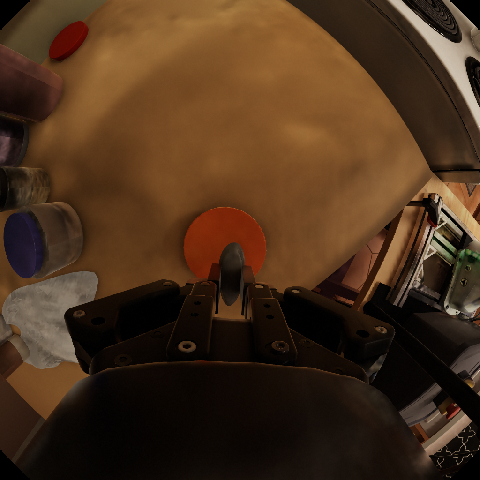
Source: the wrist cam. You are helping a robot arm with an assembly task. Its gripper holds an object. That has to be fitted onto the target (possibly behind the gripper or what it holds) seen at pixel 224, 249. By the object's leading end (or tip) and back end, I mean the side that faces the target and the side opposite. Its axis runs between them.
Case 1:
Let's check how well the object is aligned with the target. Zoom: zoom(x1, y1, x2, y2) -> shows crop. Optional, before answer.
zoom(130, 160, 320, 350)
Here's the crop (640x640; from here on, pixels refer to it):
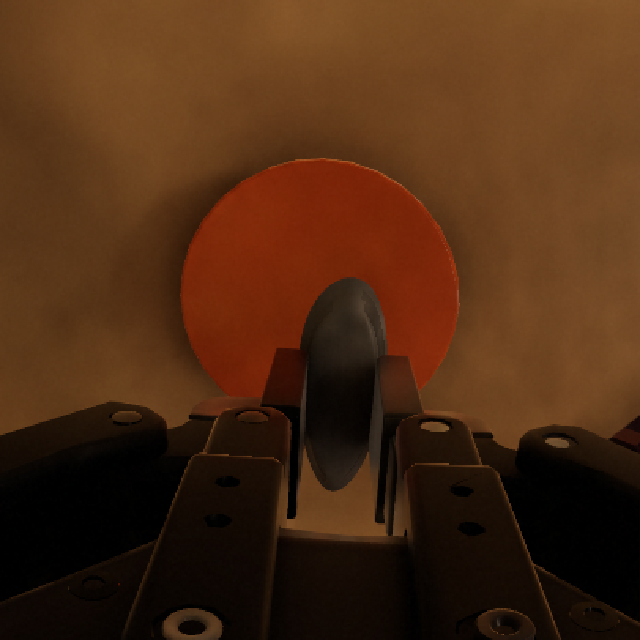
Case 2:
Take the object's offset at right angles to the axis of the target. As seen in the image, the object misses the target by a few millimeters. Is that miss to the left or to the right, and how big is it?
To the right, 8.4 mm
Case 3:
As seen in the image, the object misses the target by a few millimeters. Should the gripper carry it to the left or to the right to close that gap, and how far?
To the left, 8.4 mm
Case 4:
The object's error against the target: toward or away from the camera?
Away
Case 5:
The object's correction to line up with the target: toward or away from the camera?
Toward
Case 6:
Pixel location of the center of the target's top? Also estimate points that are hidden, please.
(318,302)
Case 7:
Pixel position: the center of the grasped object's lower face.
(341,390)
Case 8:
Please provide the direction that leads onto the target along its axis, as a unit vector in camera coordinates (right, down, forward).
[-0.01, -0.20, 0.98]
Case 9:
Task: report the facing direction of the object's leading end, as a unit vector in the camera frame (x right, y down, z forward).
[-0.02, -0.22, 0.97]
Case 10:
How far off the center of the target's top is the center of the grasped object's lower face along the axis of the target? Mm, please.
Hard to tell from nearly end-on: probably 44 to 65 mm. A side view would help.
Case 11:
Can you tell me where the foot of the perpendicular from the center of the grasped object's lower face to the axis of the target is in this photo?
(306,356)
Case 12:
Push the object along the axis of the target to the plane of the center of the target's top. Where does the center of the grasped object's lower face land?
(345,329)
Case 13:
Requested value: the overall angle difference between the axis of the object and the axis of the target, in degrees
1 degree
